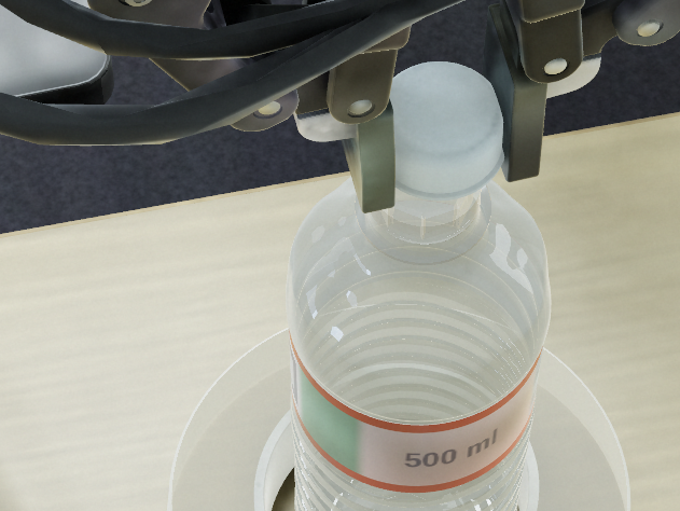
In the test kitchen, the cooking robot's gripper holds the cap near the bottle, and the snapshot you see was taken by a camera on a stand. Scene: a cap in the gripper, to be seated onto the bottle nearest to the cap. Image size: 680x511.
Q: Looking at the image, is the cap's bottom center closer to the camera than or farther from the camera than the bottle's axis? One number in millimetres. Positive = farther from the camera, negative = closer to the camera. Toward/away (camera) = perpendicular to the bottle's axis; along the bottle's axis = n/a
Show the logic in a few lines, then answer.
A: Bottom at [438, 143], bottle at [424, 177]
Gap along the axis ≈ 16.3 mm
Pushed straight on, it lands at [435, 185]
Its miss has a component of 7.3 px closer to the camera
Scale that way ≈ 3.83 px/mm
Offset = 7.3 / 3.83 = 1.9 mm
So: -1.9

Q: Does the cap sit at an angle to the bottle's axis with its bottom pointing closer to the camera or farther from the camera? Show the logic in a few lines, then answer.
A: Bottom at [438, 143]
10 mm back along its center line: [439, 117]
If it were straight, that would be at [440, 115]
The difference has a component of 1.3 px closer to the camera
At about 3.95 px/mm, that's 1.3 / 3.95 = 0.3 mm
Its top leans asin(0.3 / 10) = 2° that way, so its bottom points farther from the camera
So: Farther
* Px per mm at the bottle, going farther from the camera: 3.8
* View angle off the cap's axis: 32 degrees
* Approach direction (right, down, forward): [0.00, 0.51, 0.86]
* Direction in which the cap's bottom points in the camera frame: [0.01, 0.48, 0.88]
